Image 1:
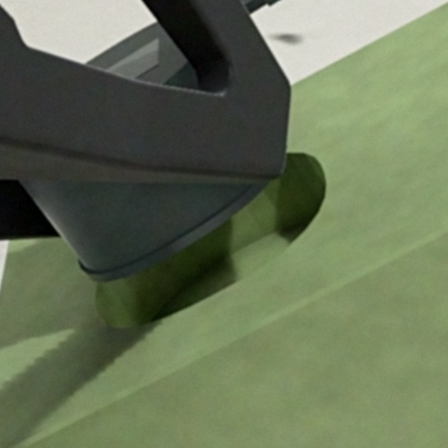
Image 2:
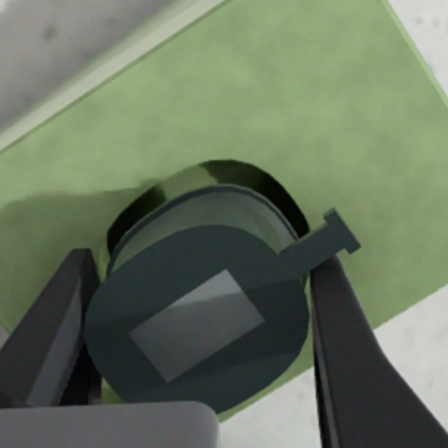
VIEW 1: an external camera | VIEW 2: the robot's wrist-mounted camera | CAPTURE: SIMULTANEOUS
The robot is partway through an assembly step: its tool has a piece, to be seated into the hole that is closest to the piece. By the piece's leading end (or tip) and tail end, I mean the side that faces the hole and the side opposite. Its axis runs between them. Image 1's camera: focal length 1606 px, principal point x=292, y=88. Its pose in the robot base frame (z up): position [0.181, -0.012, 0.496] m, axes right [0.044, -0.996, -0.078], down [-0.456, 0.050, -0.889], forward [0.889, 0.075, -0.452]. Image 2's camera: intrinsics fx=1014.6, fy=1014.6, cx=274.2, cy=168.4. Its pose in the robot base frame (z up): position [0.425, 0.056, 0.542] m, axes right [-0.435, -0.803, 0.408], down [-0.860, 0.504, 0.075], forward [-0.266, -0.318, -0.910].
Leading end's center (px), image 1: x=185, y=200
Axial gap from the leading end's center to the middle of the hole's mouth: 0.0066 m

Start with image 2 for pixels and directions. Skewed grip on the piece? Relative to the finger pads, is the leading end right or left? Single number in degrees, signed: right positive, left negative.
0

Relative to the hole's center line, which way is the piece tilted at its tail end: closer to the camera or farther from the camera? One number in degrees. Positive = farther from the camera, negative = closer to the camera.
1
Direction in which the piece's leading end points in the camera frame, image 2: [0.01, -0.28, 0.96]
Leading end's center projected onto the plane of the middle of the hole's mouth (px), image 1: x=208, y=236
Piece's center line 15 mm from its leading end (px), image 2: x=199, y=311
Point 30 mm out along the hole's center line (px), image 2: x=202, y=333
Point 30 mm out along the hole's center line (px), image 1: x=95, y=64
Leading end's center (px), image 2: x=206, y=274
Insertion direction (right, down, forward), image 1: [0.48, 0.79, 0.38]

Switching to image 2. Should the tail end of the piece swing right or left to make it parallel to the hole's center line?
Right
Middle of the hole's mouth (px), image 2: x=206, y=259
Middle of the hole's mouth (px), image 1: x=209, y=236
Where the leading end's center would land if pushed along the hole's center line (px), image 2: x=207, y=260

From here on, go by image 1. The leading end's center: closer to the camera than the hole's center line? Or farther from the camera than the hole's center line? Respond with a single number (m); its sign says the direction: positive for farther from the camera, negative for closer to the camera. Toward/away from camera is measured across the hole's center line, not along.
-0.0002
